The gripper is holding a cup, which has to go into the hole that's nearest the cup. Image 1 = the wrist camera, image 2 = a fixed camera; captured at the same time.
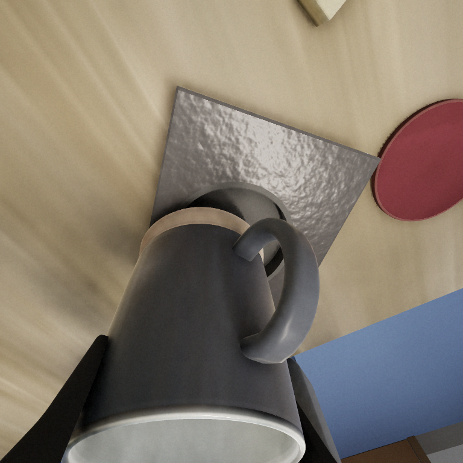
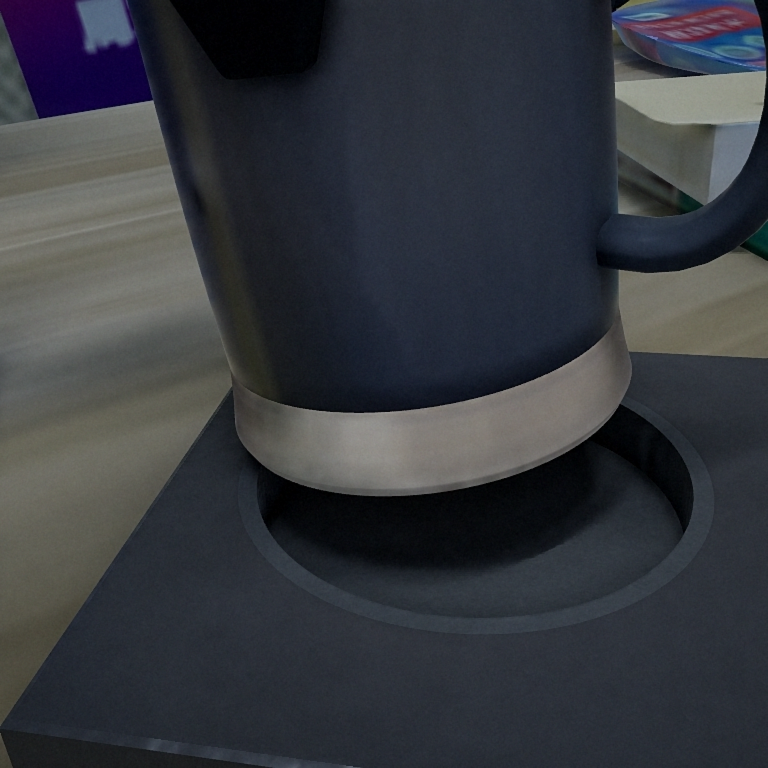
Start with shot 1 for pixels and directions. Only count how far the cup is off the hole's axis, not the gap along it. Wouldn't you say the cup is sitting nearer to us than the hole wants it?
No
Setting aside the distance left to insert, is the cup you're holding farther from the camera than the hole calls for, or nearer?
Farther
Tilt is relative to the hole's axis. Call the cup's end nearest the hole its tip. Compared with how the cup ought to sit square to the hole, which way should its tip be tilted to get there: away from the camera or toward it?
Away from the camera
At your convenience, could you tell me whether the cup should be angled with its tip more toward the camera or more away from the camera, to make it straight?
Away
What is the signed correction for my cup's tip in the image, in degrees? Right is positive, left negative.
-3.8°
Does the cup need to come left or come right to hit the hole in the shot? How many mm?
Right, 20 mm
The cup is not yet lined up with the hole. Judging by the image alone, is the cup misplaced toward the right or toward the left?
Toward the left
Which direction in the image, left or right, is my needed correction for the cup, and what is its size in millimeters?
Right, 20 mm
